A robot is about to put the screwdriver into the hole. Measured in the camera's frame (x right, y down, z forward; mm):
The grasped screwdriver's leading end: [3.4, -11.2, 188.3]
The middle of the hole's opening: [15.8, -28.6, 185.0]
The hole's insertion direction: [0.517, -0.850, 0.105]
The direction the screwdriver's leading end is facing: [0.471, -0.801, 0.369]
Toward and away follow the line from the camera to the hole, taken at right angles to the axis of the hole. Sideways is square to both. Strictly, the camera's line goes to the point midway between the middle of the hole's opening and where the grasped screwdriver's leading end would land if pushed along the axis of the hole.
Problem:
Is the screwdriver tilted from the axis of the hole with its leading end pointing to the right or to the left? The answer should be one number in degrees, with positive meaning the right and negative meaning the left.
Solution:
-0.6
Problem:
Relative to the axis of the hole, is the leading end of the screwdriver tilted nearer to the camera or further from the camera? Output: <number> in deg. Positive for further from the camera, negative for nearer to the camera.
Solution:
15.7
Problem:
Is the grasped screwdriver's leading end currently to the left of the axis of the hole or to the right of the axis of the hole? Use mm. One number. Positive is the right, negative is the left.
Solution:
-2
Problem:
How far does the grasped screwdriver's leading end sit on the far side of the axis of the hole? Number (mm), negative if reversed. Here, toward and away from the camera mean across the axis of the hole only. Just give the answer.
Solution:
5
